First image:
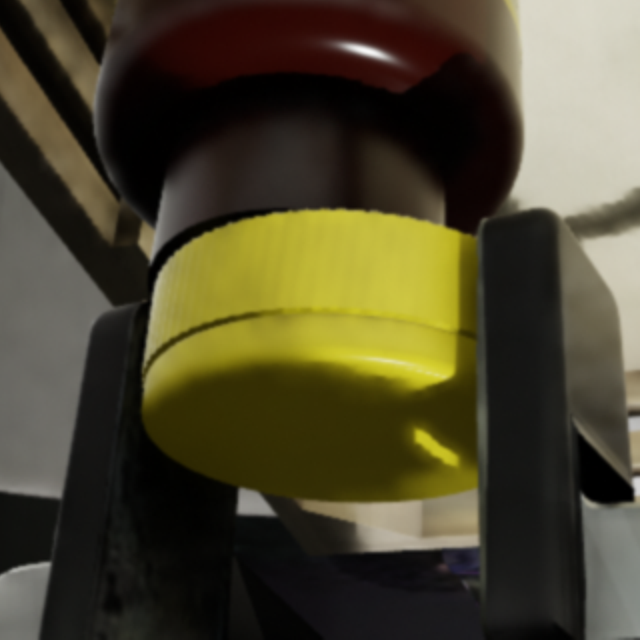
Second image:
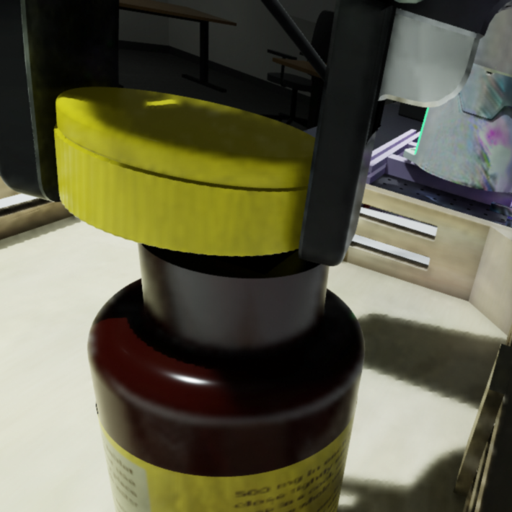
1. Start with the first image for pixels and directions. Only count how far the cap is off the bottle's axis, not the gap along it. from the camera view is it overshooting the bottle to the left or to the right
to the right
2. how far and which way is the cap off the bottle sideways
5.6 mm right
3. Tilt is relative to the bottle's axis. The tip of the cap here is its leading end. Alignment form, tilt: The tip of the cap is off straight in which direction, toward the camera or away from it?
The tip is off straight by 5° toward the camera.
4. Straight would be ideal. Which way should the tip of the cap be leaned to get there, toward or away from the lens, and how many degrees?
Away from the lens, 5°
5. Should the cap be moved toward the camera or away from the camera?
away from the camera
